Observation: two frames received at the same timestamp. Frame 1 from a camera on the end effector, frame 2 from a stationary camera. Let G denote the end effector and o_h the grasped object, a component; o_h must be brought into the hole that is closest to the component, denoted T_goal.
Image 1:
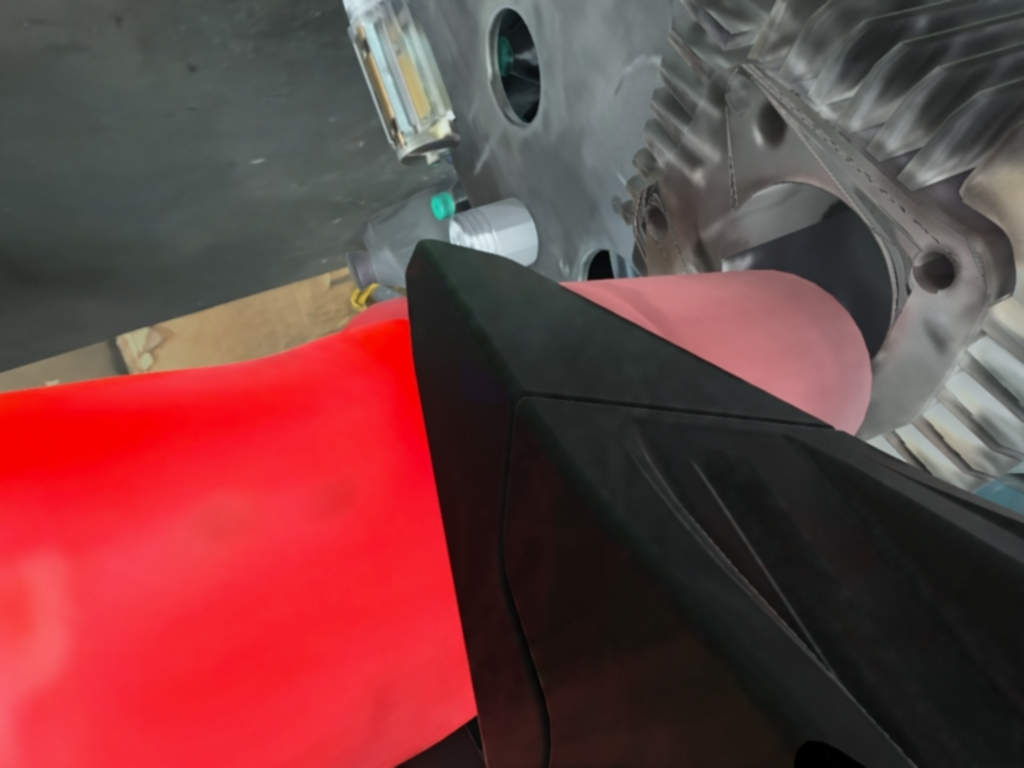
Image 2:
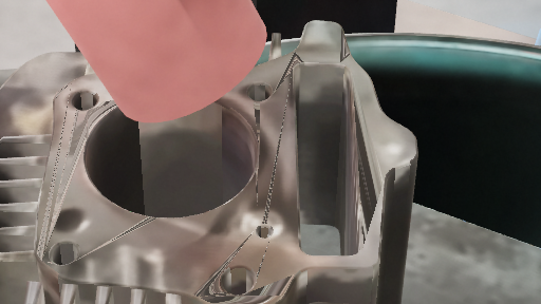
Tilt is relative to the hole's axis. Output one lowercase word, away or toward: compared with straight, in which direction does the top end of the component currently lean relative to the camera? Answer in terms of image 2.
away
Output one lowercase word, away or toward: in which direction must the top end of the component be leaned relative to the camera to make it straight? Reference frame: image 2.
toward
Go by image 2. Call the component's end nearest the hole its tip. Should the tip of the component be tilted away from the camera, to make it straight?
Yes
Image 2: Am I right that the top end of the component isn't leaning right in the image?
Yes
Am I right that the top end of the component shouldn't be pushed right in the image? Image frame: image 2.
No
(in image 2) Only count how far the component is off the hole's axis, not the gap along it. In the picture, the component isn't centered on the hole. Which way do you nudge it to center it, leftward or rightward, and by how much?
Leftward, 6.4 mm
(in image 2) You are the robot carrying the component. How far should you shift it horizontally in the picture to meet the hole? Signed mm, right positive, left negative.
-6.4 mm
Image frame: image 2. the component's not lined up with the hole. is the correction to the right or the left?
to the left
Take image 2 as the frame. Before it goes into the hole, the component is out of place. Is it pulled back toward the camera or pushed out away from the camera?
Pushed out
